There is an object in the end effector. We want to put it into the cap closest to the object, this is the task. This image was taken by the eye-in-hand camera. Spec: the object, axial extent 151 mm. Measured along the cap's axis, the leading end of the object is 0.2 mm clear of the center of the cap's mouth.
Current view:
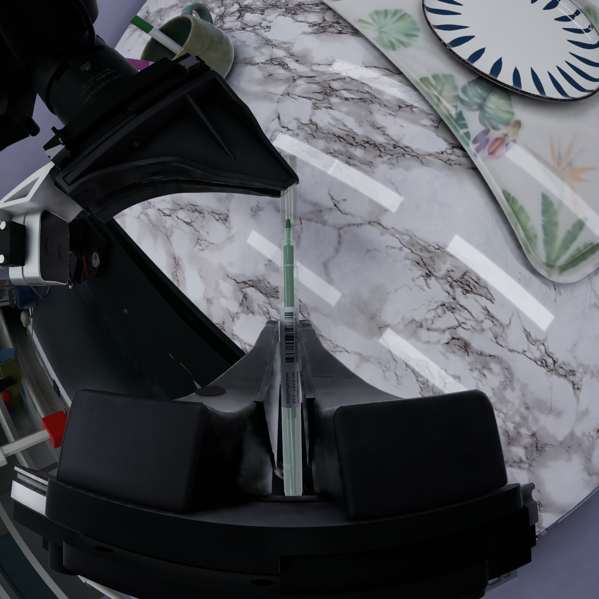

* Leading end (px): [288, 218]
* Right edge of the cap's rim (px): [297, 221]
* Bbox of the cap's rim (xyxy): [281, 219, 296, 223]
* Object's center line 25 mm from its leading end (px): [288, 263]
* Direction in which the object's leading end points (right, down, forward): [-0.02, -0.99, 0.14]
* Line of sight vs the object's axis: 66.6 degrees
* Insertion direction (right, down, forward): [-0.02, -1.00, -0.01]
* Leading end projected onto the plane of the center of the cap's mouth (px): [288, 218]
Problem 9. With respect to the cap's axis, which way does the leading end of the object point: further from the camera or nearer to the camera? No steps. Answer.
Further
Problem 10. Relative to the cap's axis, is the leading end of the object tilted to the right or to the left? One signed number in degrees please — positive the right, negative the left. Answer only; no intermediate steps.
0.1
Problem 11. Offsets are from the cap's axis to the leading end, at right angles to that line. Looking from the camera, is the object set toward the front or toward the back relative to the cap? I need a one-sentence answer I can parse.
It is set toward the front.
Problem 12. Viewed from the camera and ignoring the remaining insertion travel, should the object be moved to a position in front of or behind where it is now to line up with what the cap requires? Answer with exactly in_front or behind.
behind
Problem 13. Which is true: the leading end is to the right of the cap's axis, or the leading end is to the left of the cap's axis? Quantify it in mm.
Left, 0.7 mm
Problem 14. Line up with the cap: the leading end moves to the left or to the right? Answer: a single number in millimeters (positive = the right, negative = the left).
0.7
